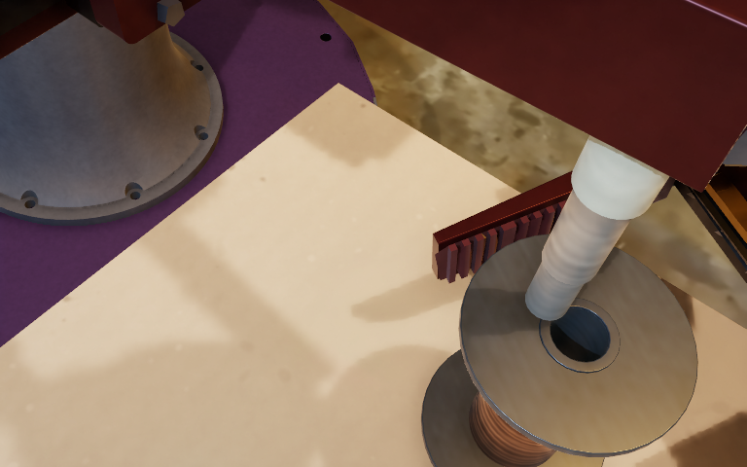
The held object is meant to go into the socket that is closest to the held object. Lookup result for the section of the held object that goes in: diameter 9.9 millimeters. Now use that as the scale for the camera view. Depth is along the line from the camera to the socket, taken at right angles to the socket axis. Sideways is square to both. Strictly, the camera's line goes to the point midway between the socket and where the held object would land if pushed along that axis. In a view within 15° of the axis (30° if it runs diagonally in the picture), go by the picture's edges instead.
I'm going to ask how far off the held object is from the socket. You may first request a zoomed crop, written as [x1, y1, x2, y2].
[410, 200, 660, 450]
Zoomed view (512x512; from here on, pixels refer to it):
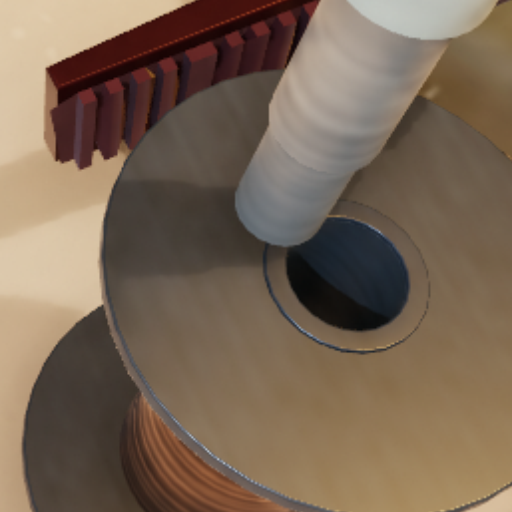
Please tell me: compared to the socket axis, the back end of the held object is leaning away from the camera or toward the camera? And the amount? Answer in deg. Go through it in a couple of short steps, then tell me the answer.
Leading end at [276, 210]
30 mm back along its center line: [360, 63]
If it were straight, that would be at [362, 65]
The difference has a component of 0.9 px away from the camera
At about 8.22 px/mm, that's 0.9 / 8.22 = 0.1 mm
Its back end leans asin(0.1 / 30) = 0° that way
Answer: 0°
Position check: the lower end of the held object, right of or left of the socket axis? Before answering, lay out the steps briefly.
Leading end at [276, 210], socket at [347, 272]
Gap along the axis ≈ 2.9 mm
Pushed straight in, it lands at [269, 222]
Its miss has a component of 93.0 px left
Scale that way ≈ 9.17 px/mm
Offset = 93.0 / 9.17 = 10.1 mm
Answer: left
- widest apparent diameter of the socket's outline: 128 px
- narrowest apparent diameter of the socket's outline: 103 px
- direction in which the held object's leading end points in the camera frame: [-0.08, 0.55, 0.83]
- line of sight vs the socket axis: 32°
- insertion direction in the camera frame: [-0.09, 0.54, 0.84]
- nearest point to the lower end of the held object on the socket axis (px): [355, 261]
